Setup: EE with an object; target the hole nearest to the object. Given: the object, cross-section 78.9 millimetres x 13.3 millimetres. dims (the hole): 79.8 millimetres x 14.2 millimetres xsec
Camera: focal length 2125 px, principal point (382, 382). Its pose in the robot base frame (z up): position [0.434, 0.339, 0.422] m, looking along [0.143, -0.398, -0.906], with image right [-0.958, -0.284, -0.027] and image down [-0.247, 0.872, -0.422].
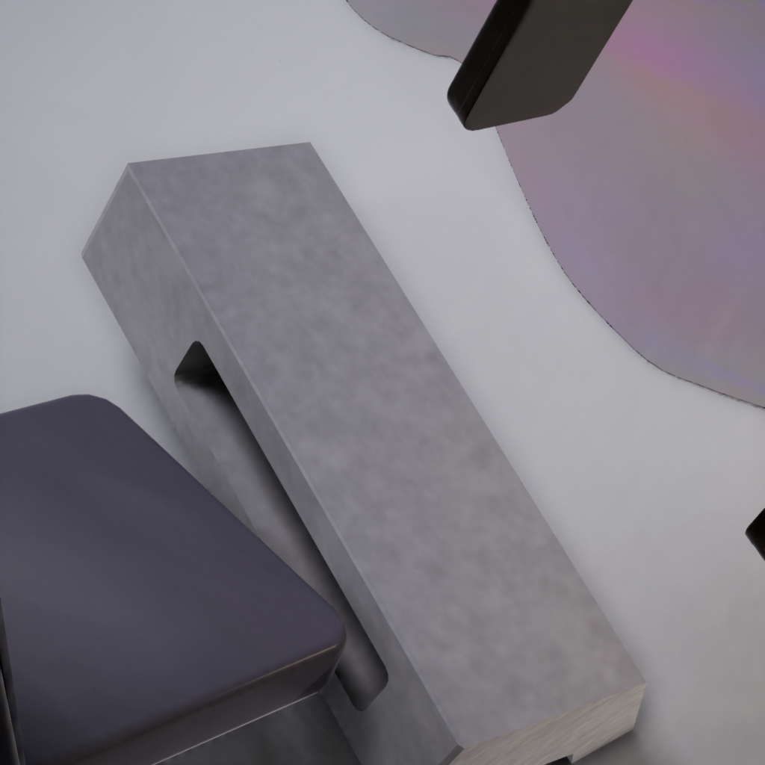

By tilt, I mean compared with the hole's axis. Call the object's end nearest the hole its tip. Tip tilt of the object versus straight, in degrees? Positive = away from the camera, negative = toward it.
+8°

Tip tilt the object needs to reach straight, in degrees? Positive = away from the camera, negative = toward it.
-8°

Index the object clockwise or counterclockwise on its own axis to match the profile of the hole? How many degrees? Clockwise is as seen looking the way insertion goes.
16 degrees clockwise

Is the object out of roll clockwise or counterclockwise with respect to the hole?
counterclockwise

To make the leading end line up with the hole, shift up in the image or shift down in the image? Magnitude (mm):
1.4 mm down

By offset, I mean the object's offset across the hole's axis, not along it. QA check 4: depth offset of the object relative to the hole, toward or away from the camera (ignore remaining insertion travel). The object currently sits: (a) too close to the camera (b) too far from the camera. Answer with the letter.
b

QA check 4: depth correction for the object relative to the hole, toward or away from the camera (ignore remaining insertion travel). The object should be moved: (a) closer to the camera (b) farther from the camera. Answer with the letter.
a

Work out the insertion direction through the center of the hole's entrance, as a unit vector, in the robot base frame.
[-0.61, -0.61, -0.51]

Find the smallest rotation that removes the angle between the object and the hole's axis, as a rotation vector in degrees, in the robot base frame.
[-2, 7, -6]

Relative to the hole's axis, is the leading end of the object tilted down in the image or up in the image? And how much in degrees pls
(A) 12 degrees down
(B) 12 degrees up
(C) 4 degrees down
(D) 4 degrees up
D

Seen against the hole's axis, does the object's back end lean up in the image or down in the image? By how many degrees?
4 degrees down

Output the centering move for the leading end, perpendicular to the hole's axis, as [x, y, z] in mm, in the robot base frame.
[-4.5, 0.9, 4.1]
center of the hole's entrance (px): (276, 521)
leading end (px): (218, 528)
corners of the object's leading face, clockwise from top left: (111, 393), (355, 621), (333, 672), (94, 443)
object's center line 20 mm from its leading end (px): (140, 554)
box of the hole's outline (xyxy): [171, 335, 392, 716]
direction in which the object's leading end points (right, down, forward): [0.66, -0.19, 0.73]
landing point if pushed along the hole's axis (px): (257, 518)
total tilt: 9 degrees
